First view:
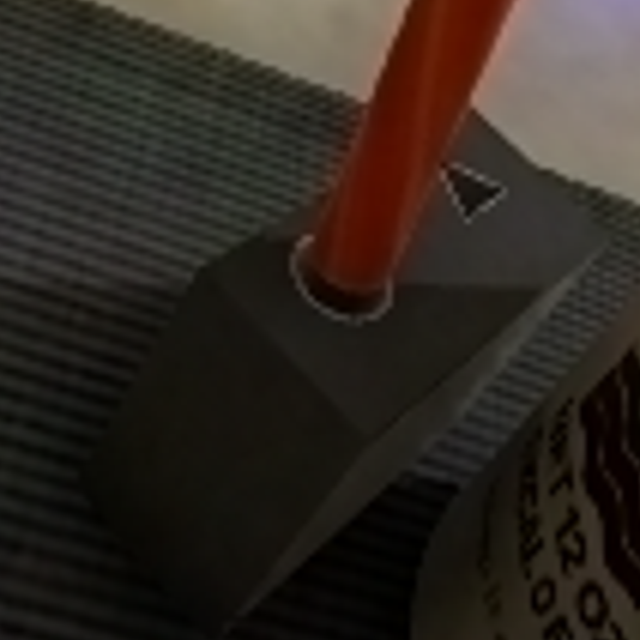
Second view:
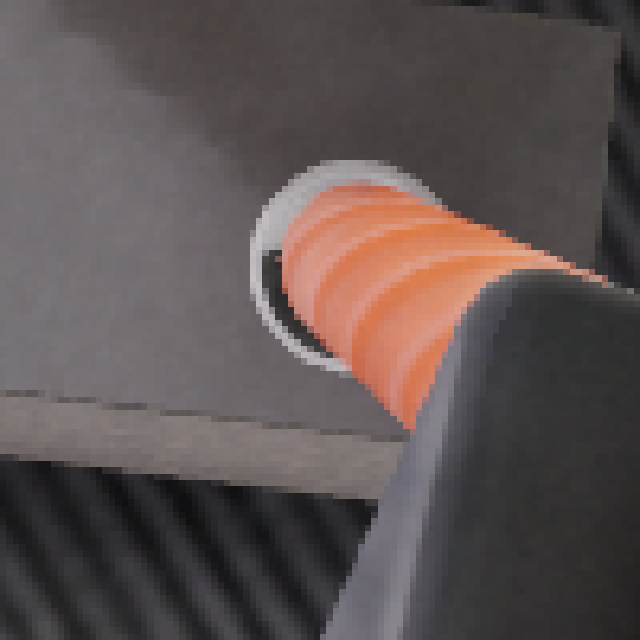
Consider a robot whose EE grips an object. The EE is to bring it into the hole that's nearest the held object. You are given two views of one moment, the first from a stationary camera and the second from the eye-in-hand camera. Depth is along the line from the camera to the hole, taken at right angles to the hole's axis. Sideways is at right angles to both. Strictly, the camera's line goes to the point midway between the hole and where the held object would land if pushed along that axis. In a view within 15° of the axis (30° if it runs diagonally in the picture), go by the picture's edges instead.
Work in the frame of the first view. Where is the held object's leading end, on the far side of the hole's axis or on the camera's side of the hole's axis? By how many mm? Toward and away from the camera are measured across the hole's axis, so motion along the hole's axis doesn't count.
0.1 mm to the camera's side

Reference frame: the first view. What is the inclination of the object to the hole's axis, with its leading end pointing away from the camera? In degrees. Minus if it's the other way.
-4

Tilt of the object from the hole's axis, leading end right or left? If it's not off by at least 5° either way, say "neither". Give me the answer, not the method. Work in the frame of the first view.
right

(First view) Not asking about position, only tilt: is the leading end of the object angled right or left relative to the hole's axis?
right

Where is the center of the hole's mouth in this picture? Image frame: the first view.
[342, 276]

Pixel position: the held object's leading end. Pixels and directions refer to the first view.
[348, 263]

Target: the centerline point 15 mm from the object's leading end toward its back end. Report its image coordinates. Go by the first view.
[398, 149]

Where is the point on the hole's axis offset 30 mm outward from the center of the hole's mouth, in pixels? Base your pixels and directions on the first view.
[481, 71]

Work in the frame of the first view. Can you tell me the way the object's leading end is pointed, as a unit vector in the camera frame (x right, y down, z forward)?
[-0.32, 0.80, 0.52]

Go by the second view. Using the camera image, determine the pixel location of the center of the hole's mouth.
[355, 266]

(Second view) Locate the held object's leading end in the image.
[362, 264]

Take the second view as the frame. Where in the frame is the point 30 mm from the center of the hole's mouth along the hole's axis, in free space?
[423, 195]

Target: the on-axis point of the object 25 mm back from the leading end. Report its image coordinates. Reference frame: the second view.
[396, 287]

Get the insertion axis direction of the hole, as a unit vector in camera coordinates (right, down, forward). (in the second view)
[-0.14, 0.01, 0.99]

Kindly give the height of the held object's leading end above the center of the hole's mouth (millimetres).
2.0

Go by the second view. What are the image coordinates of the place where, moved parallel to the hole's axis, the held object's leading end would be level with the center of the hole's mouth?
[358, 269]

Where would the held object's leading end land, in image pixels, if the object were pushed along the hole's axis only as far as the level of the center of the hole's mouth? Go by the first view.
[340, 276]
